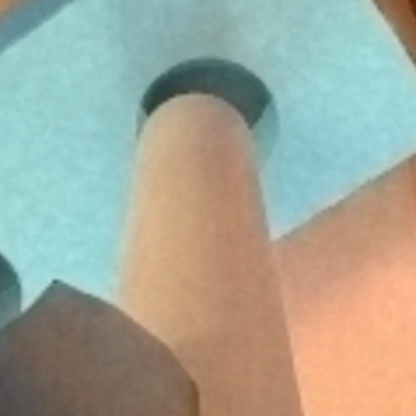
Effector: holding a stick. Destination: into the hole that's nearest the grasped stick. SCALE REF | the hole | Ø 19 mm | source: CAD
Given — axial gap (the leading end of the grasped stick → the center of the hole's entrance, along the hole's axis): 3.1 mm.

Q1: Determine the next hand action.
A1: Swing the stick's rear end 9.7 degrees farther from the camera, pivoting on its leading end. Shift the stick 1.7 mm right and 1.8 mm closer to the camera. Then push it straight in.
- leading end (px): (195,149)
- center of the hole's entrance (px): (207,126)
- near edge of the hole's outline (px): (203,57)
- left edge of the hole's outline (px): (135,131)
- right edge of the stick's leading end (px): (253,146)
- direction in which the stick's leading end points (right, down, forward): [0.00, -0.37, 0.93]
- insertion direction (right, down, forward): [-0.01, -0.52, 0.85]
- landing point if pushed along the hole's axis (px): (195,140)
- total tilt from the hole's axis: 9.7 degrees
